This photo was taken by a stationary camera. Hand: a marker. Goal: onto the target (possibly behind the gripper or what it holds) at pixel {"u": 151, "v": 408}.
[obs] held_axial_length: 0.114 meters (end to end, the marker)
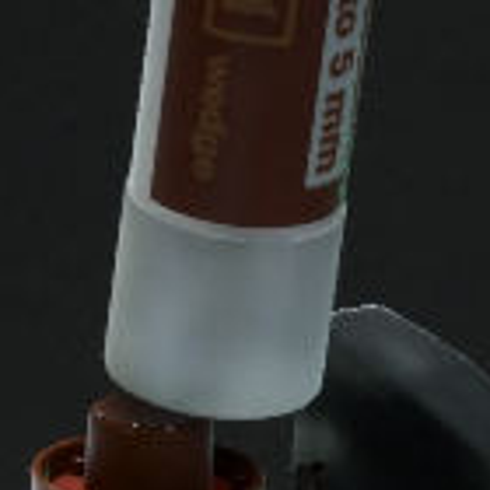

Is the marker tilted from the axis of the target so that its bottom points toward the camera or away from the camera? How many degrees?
Away, 6°
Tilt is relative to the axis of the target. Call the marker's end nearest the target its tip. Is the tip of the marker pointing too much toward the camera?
No
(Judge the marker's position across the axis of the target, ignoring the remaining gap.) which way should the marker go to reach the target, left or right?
left
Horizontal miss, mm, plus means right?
4.8 mm
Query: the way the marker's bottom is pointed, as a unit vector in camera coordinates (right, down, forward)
[-0.10, 0.89, 0.45]
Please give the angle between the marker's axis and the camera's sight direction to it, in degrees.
65°
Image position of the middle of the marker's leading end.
x=212, y=373
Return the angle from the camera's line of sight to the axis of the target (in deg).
71°
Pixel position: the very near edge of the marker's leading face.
x=209, y=419
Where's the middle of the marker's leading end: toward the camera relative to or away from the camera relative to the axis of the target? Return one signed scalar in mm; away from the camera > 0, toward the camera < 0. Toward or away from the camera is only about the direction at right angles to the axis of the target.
6.1
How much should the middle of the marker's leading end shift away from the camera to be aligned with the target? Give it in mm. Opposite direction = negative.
-6.1
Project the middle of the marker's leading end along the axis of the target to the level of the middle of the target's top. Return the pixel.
x=211, y=386
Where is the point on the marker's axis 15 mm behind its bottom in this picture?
x=234, y=204
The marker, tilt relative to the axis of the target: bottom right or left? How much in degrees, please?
Left, 4°
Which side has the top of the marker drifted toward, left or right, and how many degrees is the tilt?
Right, 4°
